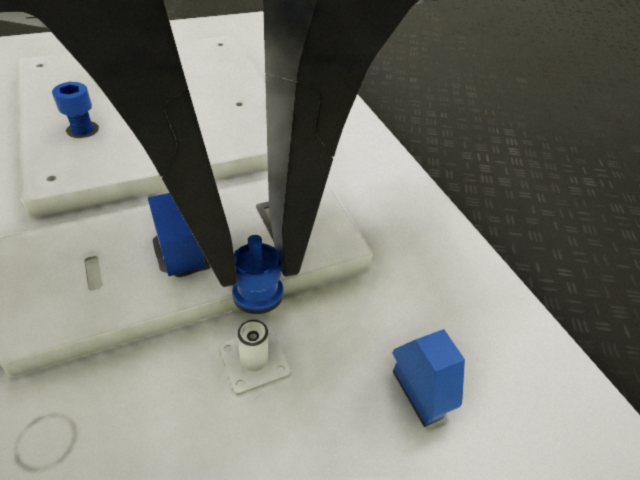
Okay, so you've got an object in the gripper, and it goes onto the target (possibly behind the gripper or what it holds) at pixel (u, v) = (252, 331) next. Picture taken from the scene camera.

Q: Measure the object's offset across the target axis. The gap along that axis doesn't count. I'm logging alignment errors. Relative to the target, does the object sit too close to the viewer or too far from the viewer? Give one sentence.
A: It sits too far from the viewer.

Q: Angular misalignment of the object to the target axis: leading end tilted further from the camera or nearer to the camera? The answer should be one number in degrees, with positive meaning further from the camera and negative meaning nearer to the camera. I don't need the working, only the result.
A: -6

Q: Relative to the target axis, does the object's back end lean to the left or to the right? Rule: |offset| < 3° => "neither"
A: neither

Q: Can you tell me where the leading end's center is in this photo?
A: (258, 295)

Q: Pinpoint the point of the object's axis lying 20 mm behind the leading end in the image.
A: (255, 244)

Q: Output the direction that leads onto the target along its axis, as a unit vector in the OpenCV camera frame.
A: [-0.08, 0.68, 0.73]

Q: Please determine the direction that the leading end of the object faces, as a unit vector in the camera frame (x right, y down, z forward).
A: [-0.04, 0.75, 0.66]

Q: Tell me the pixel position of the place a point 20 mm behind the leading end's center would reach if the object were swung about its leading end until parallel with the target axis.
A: (256, 250)

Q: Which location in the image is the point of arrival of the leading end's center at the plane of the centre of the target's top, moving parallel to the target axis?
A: (258, 298)
